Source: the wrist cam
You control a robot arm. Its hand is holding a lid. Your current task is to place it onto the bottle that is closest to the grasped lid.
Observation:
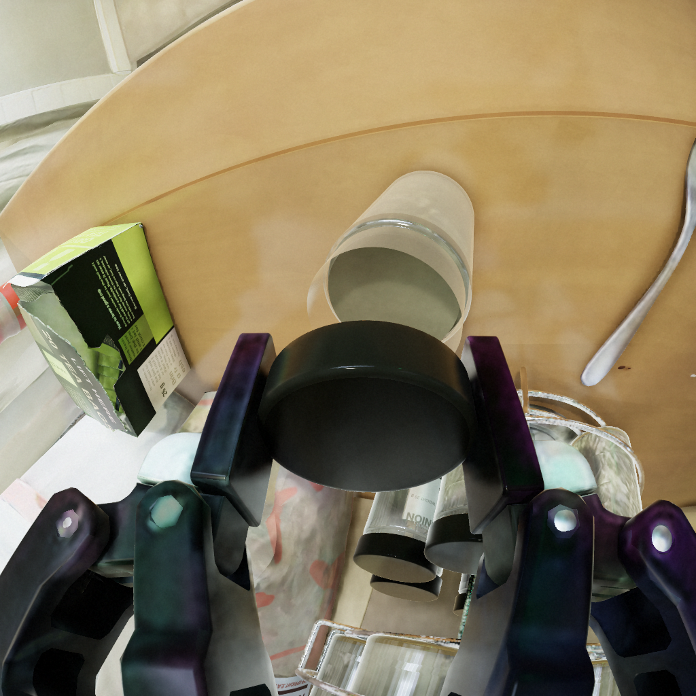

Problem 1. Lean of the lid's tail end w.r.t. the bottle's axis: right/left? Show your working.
Leading end at (368, 400)
10 mm back along its center line: (366, 437)
If it were straight, that would be at (354, 434)
The difference has a component of 12.1 px right
At about 4.89 px/mm, that's 12.1 / 4.89 = 2.5 mm
Its tail end leans asin(2.5 / 10) = 14° that way, so its leading end points left
So: right
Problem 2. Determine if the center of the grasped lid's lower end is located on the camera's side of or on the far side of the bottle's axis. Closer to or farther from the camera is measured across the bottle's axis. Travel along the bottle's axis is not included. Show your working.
Leading end at (368, 400), bottle at (391, 298)
Gap along the axis ≈ 30.1 mm
Pushed straight on, it lands at (396, 324)
Its miss has a component of 22.8 px away from the camera
Scale that way ≈ 2.96 px/mm
Offset = 22.8 / 2.96 = 7.7 mm
So: far side
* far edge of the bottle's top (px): (373, 346)
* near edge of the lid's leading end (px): (401, 323)
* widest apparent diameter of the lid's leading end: 202 px
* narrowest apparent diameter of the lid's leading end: 133 px
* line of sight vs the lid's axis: 51°
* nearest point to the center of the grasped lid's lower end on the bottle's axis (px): (360, 370)
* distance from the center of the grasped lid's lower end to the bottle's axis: 8.7 mm
